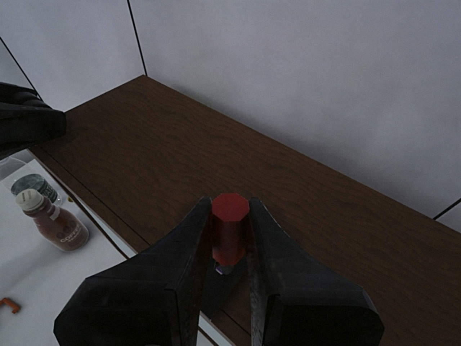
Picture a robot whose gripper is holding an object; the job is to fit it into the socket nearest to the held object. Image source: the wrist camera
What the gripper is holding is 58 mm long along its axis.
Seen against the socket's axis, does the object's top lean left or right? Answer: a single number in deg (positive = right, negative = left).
0.9
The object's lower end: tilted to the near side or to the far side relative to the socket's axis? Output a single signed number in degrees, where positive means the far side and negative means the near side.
-9.4
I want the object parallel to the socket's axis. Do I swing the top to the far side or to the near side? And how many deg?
near side, 9.4 deg
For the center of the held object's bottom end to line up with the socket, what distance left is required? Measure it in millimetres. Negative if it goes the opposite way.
2.5
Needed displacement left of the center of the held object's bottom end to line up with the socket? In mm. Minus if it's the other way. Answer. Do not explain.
2.5
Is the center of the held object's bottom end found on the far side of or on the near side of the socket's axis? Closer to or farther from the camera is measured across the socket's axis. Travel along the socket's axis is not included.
near side
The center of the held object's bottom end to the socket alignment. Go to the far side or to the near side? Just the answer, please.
far side
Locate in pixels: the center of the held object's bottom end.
(226, 271)
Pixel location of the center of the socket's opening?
(222, 265)
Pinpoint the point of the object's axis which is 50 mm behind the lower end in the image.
(229, 217)
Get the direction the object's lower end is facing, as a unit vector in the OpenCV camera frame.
[-0.04, 0.75, 0.66]
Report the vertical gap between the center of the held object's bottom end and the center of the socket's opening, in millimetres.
3.7 mm
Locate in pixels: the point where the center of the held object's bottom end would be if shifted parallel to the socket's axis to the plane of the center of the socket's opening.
(226, 273)
